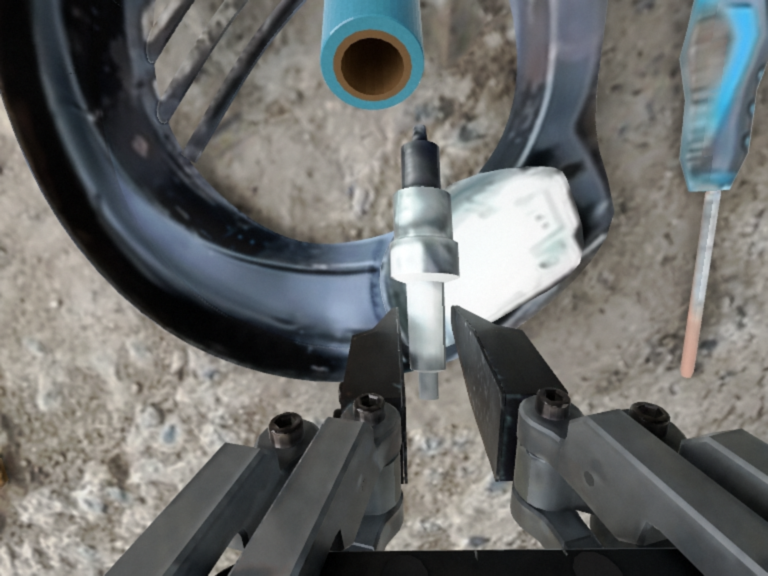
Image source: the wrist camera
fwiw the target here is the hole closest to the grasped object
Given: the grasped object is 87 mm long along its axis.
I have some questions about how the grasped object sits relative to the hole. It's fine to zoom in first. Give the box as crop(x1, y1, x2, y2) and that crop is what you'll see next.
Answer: crop(190, 0, 590, 400)
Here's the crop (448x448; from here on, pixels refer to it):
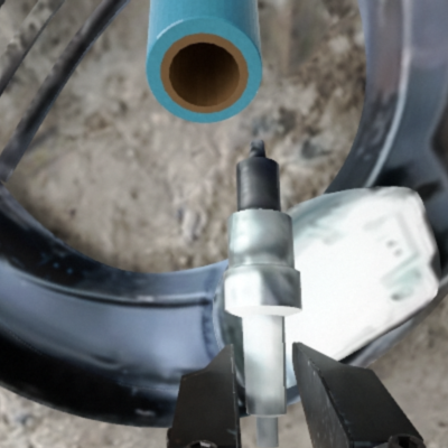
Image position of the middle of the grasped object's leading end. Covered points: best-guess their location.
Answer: (256, 142)
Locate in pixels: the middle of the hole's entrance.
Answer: (204, 76)
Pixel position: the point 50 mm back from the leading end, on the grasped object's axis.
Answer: (263, 312)
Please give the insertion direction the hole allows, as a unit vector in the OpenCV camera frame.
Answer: [-0.01, -0.92, 0.40]
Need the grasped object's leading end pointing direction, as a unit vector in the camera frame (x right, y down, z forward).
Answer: [-0.03, -0.99, 0.11]
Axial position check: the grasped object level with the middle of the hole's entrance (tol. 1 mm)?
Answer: no
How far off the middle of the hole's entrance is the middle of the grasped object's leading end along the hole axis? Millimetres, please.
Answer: 30.0 mm
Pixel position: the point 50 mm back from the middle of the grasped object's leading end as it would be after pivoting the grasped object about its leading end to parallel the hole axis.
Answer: (267, 295)
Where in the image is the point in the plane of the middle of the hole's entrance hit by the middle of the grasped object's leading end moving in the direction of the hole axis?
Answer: (252, 71)
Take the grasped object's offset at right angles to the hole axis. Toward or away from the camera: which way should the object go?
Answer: Away from the camera
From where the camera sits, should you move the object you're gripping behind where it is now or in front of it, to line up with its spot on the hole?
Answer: Behind
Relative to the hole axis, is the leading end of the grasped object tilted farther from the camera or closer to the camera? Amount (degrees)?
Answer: closer, 17°
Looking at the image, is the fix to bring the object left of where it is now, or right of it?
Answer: The fix is to bring it left.
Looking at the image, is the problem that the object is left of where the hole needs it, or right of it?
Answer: It's right of it.
